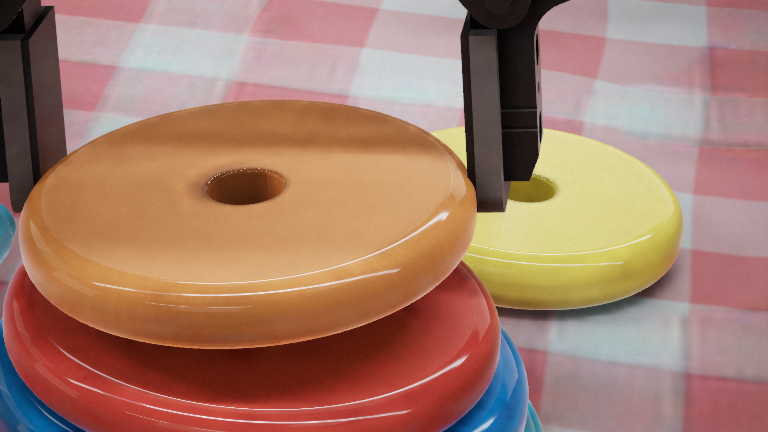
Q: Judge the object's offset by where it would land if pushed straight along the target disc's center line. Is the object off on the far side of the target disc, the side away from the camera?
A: No
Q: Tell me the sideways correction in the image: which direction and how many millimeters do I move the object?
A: Right, 1.3 mm
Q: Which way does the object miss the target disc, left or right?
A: left
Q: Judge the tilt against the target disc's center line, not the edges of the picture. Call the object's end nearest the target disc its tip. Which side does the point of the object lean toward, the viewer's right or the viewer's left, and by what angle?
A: The viewer's right, 8°
